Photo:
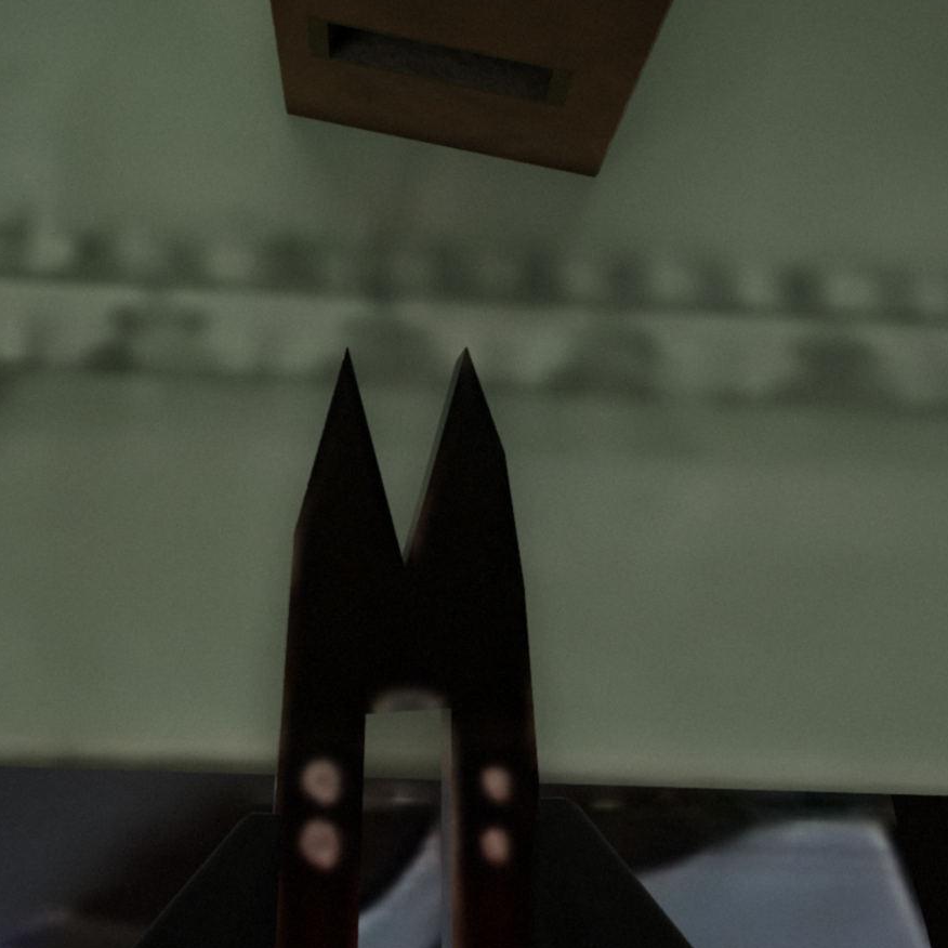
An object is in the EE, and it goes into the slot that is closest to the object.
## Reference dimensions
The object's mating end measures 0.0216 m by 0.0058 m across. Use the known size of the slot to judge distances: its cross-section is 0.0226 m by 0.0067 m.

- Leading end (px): (404, 351)
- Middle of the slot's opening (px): (438, 62)
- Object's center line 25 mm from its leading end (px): (402, 619)
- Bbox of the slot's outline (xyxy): [327, 22, 553, 101]
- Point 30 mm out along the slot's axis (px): (376, 345)
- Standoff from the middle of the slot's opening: 3.00 cm
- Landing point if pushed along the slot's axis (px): (465, 68)
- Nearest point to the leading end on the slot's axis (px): (376, 345)

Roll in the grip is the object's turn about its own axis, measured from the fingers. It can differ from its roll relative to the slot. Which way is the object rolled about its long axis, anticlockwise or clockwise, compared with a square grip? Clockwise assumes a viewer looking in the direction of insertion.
Clockwise

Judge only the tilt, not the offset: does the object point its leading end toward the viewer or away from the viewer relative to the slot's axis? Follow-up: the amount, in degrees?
1° toward

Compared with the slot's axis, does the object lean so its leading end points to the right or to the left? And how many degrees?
11° left

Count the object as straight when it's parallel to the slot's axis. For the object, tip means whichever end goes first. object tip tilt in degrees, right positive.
-11
